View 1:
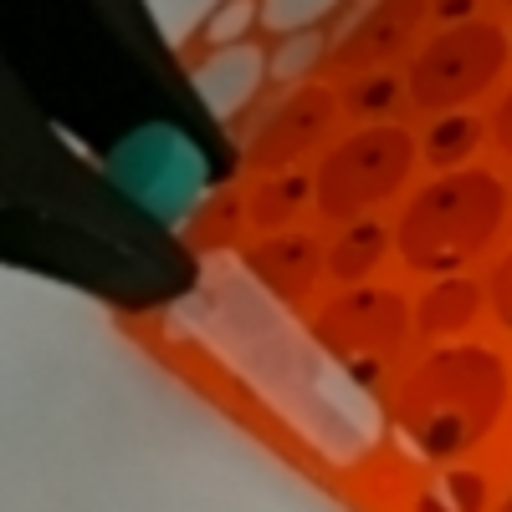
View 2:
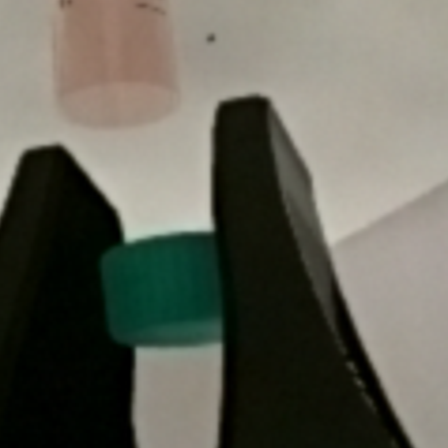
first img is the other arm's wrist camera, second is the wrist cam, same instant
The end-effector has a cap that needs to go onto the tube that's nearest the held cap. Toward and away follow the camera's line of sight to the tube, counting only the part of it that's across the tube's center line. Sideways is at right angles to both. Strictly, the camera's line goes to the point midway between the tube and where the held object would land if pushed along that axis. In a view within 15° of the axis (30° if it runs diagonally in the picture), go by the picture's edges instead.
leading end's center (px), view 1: (164, 195)
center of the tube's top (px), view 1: (204, 284)
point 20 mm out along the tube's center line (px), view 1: (150, 230)
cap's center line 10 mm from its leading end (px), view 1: (135, 165)
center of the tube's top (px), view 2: (118, 108)
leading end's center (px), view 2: (184, 254)
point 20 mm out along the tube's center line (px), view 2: (129, 249)
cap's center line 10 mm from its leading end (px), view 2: (192, 329)
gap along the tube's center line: 21.4 mm
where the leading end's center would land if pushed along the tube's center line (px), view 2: (168, 102)
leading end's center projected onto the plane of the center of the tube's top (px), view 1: (220, 255)
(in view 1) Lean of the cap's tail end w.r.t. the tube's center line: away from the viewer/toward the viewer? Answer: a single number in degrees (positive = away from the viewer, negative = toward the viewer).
+1
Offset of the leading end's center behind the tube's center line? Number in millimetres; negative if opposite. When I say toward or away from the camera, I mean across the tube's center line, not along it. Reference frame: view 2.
-0.7
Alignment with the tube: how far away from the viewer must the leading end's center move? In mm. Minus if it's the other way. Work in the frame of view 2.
+0.7
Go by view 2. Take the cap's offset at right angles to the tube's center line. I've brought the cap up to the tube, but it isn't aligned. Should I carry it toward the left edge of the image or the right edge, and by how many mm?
The left edge, 6.8 mm
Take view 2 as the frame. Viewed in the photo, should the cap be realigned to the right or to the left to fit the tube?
Left
